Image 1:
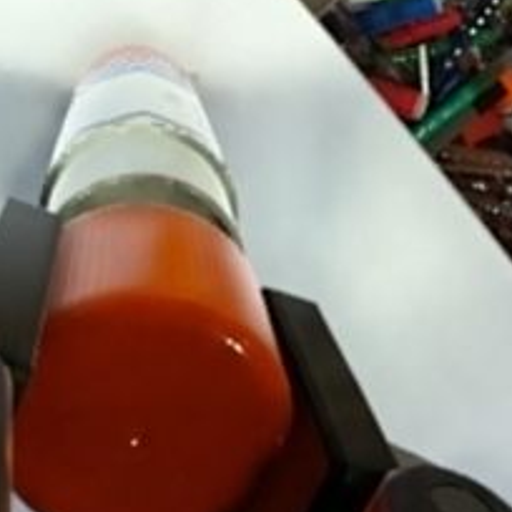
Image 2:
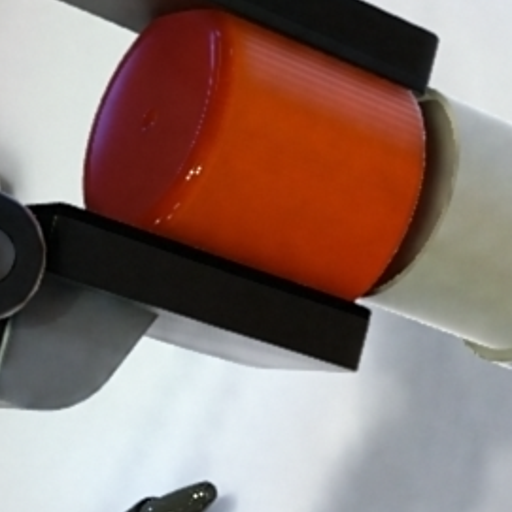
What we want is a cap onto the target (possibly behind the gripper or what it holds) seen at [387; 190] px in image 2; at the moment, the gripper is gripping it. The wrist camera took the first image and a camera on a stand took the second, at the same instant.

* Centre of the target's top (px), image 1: (140, 274)
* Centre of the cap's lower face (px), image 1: (138, 318)
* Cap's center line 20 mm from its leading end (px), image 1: (139, 411)
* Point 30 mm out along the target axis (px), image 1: (144, 413)
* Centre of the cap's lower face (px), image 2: (346, 197)
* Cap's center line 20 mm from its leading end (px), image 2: (186, 135)
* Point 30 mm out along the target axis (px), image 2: (144, 93)
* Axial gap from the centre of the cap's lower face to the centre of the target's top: 2.1 mm
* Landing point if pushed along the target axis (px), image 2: (361, 203)
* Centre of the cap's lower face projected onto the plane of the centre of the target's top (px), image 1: (138, 311)
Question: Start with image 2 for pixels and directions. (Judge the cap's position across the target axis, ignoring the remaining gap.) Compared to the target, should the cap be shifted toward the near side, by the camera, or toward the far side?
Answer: Toward the near side, 3.8 mm.
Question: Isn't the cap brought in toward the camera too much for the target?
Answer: No
